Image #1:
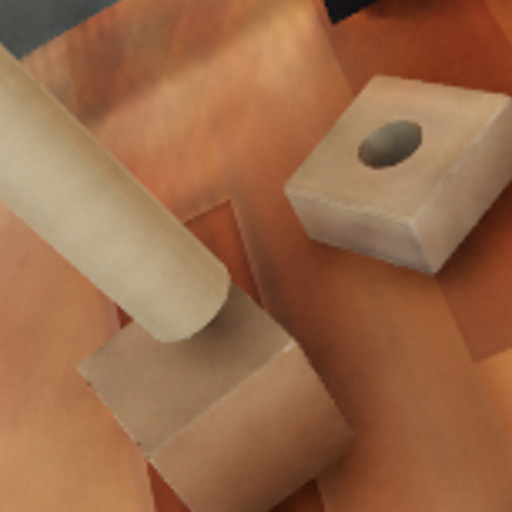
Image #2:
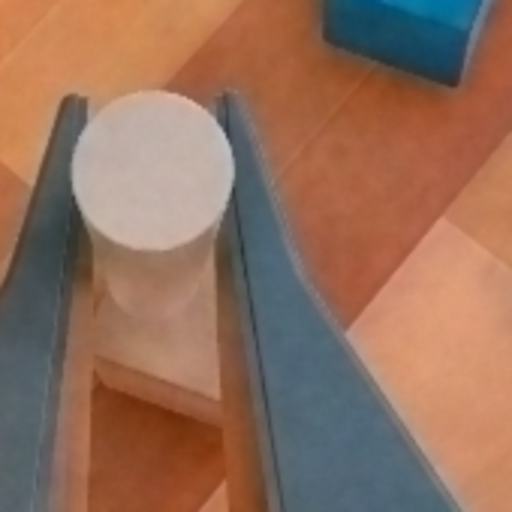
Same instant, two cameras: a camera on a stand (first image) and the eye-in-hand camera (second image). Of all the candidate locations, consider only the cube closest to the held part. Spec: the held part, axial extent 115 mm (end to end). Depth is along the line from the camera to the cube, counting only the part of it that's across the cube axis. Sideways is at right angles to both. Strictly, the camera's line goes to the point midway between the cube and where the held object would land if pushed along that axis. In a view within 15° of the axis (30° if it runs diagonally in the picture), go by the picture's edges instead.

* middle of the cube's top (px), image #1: (178, 353)
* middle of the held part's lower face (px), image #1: (189, 302)
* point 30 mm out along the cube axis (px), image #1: (93, 235)
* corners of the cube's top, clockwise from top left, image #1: (73, 365), (208, 256), (298, 340), (147, 459)
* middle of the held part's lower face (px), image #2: (153, 274)
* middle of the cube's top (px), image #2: (189, 300)
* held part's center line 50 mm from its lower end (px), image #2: (149, 236)
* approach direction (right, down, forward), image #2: [0.05, 0.43, 0.90]
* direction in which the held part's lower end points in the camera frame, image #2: [-0.04, 0.27, 0.96]
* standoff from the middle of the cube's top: 7.9 mm
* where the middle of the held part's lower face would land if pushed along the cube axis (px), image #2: (158, 286)
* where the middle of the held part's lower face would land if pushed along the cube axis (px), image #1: (209, 332)

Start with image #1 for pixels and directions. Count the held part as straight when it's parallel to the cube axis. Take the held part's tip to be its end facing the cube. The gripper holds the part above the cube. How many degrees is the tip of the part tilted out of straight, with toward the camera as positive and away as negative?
+6°

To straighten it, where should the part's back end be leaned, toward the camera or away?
It should be leaned toward the camera.

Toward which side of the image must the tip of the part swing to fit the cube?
Left

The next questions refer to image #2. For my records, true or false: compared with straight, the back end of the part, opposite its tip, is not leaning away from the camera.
True

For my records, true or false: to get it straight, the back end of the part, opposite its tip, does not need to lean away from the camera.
False
